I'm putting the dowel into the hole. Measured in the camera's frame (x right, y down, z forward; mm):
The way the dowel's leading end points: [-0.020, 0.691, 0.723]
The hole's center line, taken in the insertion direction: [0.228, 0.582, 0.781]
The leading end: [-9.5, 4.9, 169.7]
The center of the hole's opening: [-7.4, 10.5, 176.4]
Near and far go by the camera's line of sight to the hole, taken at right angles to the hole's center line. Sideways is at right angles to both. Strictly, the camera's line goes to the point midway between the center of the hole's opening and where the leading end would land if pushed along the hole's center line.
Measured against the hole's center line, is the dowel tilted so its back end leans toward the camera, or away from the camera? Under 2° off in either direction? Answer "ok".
ok
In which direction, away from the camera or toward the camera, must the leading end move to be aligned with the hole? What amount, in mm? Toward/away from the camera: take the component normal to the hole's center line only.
0 mm
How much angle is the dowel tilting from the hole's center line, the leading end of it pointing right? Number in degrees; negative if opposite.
-16
